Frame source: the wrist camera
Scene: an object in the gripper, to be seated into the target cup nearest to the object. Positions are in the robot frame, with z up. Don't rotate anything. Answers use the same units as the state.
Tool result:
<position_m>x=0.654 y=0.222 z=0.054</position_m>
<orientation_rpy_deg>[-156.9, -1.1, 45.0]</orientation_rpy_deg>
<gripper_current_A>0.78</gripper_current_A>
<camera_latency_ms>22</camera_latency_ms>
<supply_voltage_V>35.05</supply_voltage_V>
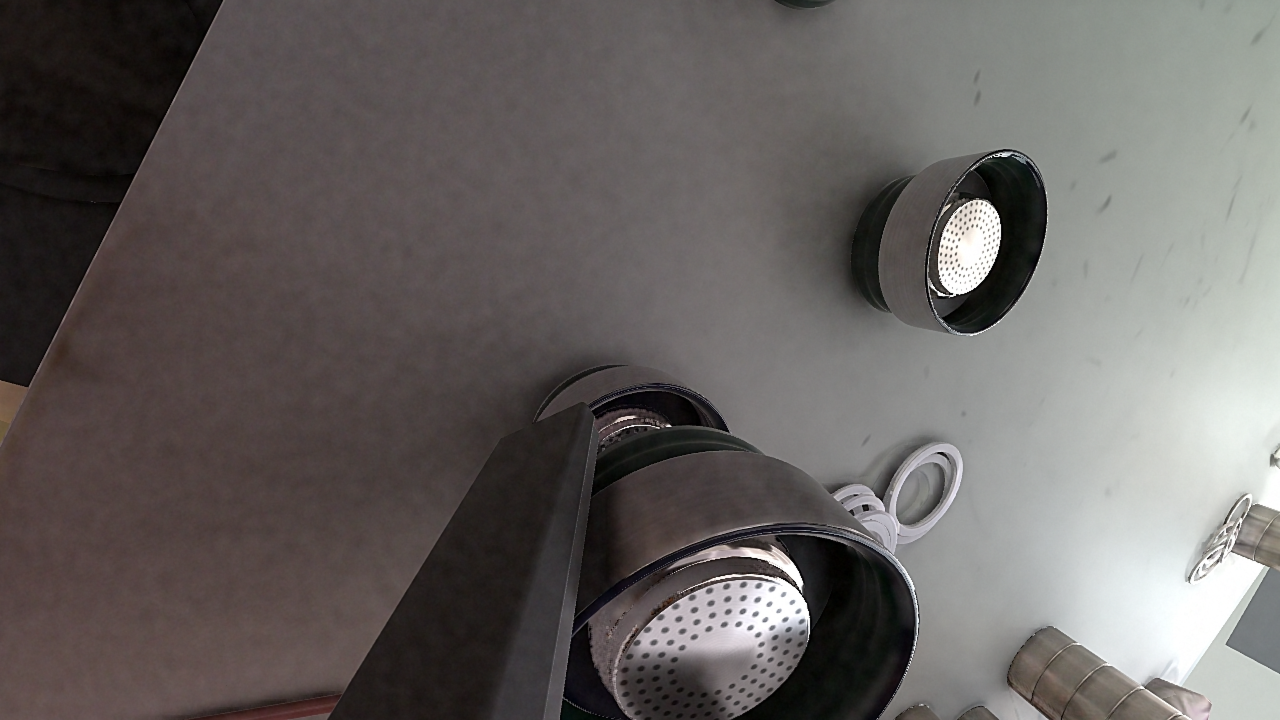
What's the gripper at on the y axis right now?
0.222 m
